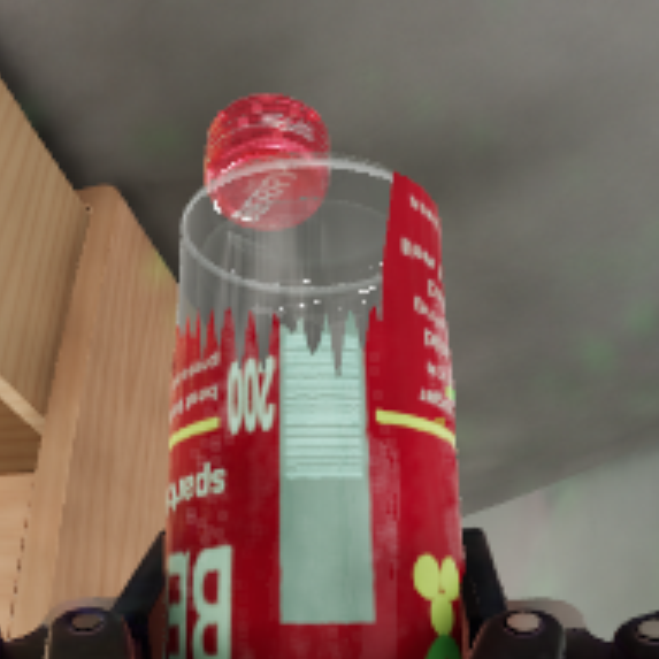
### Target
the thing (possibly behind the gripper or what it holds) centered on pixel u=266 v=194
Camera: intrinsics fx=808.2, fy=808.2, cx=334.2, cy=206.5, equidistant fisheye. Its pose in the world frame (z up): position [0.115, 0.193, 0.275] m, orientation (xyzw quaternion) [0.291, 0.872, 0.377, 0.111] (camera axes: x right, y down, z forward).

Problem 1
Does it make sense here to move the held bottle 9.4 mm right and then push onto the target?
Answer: No. That move goes the wrong way. Swing the held bottle's tail end 11 degrees towards the camera, pivoting on its leading end. Move the held bottle 9.4 mm left. Then slide it straight on.
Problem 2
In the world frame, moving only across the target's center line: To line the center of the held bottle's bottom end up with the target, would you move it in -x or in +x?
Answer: +x
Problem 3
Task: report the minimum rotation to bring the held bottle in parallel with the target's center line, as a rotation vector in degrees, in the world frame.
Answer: [9, -7, 0]
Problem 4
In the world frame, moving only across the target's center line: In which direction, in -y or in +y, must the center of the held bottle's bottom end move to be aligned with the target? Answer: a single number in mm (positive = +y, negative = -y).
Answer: -6.0
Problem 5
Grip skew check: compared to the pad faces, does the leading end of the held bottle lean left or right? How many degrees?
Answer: left, 1 degree
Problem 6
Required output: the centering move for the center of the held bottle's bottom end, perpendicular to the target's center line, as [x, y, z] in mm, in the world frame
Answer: [7.3, -6.0, 0.0]
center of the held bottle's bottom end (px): [309, 217]
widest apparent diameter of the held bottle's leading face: 235 px
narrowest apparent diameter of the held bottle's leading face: 126 px
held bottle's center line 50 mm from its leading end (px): [311, 447]
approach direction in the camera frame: [-0.03, -0.72, 0.69]
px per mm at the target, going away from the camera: 3.2
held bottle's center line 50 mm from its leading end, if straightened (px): [311, 427]
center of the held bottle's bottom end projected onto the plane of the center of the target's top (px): [309, 195]
